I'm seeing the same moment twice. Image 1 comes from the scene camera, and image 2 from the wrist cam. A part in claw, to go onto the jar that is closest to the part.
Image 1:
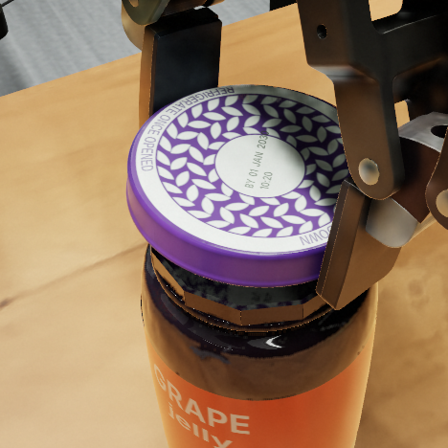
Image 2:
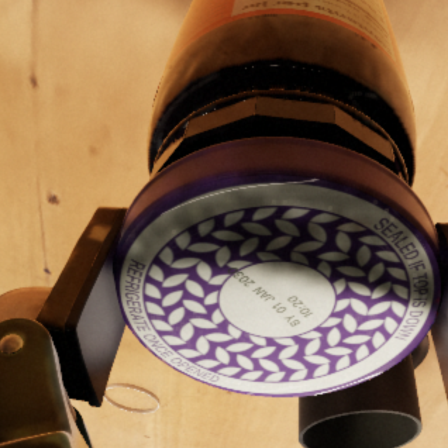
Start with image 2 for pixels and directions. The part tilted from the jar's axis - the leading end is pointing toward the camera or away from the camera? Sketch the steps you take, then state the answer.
If it were straight, the part would be seen about 50° from end-on
It's seen about 44° from end-on
Its tail end leans 50 - 44 = 6° toward the camera, so its leading end points away from the camera
Answer: away
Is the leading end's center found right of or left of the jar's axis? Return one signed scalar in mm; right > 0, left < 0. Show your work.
Leading end at (278,273), jar at (278,225)
Gap along the axis ≈ 13.2 mm
Pushed straight on, it lands at (280,228)
Its miss has a component of 2.4 px right
Scale that way ≈ 4.47 px/mm
Offset = 2.4 / 4.47 = 0.5 mm
Answer: 0.5
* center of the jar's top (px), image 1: (260,219)
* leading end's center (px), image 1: (258,188)
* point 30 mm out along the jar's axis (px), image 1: (258,138)
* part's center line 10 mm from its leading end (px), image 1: (261,159)
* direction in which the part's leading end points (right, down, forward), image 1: [-0.13, 0.73, 0.67]
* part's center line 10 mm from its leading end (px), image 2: (277,308)
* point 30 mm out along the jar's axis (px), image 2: (272,337)
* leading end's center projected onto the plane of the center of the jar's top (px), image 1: (258,221)
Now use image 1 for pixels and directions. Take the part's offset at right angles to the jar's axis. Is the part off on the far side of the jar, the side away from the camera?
No
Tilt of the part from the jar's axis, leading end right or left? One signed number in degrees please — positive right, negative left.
-5
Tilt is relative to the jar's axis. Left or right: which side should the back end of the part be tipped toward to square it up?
Left
